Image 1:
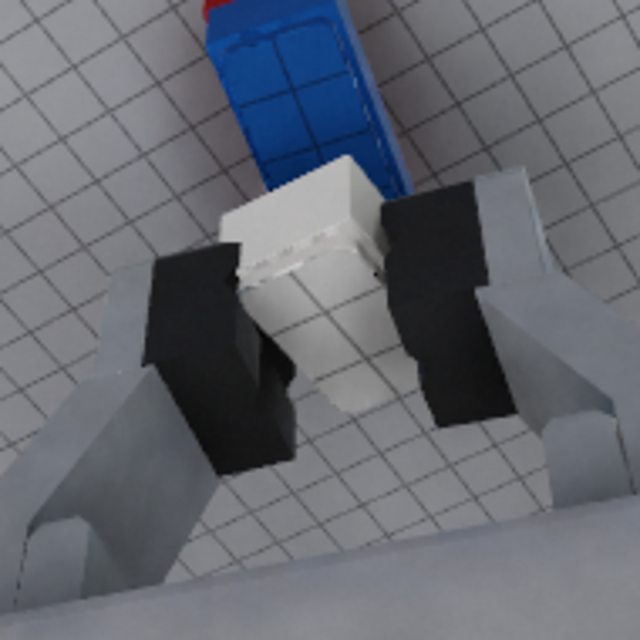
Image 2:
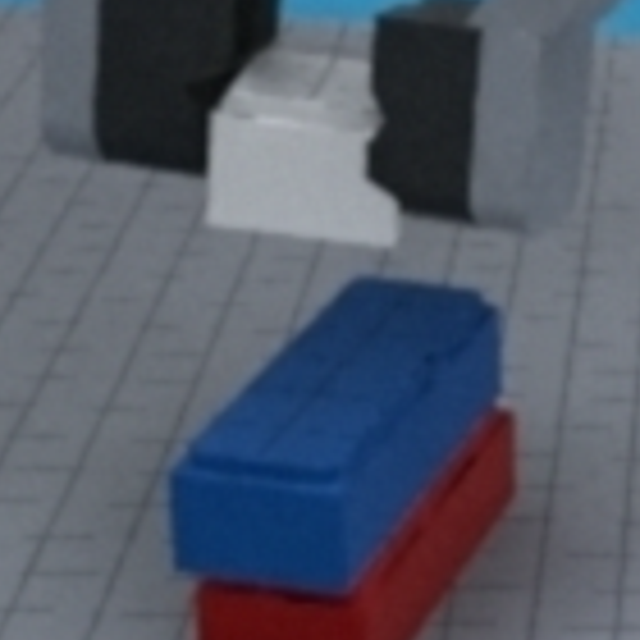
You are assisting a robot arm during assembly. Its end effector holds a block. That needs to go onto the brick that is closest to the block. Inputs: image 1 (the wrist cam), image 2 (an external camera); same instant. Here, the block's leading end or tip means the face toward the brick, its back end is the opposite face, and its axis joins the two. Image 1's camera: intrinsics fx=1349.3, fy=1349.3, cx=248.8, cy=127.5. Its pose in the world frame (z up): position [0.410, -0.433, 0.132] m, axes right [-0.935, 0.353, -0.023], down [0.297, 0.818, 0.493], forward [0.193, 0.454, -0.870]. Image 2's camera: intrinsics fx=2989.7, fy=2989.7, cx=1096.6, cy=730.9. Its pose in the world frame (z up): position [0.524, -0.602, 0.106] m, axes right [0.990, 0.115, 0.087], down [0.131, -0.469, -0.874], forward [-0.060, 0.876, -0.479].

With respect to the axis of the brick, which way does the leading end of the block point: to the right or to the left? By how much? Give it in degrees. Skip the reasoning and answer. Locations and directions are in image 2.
Left, 5°

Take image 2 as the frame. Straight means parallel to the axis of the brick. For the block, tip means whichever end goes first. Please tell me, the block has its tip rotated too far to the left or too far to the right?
Too far to the left.

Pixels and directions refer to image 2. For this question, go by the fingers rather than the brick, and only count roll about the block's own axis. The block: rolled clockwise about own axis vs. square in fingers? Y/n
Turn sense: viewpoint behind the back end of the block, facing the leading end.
No

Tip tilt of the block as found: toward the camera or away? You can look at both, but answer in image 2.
As found, the tip is tilted 6° toward the camera.

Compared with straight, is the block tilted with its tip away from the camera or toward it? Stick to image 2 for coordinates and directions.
It's tilted with its tip toward the camera.

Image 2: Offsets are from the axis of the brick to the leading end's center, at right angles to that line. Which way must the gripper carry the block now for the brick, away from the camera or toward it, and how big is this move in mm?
Away from the camera, 2.5 mm.

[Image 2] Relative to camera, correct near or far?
Far

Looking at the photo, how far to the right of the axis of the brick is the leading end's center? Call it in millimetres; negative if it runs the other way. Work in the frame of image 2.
-2.0

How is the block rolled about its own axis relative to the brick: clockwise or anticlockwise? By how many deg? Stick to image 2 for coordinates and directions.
Anticlockwise, 13°
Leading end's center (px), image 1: [343, 256]
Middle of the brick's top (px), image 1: [338, 201]
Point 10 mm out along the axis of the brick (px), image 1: [341, 249]
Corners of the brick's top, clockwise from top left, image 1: [213, 57], [330, 18], [449, 330], [344, 359]
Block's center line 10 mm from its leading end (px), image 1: [346, 324]
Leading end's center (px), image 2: [316, 206]
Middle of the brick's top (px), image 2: [344, 362]
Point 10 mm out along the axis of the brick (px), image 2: [341, 260]
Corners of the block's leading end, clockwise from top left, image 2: [243, 167], [417, 189], [394, 248], [205, 225]
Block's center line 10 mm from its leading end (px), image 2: [323, 95]
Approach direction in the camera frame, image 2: [-0.09, 0.87, 0.48]
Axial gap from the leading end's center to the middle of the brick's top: 16.0 mm
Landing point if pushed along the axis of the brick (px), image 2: [323, 372]
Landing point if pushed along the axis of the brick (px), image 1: [338, 178]
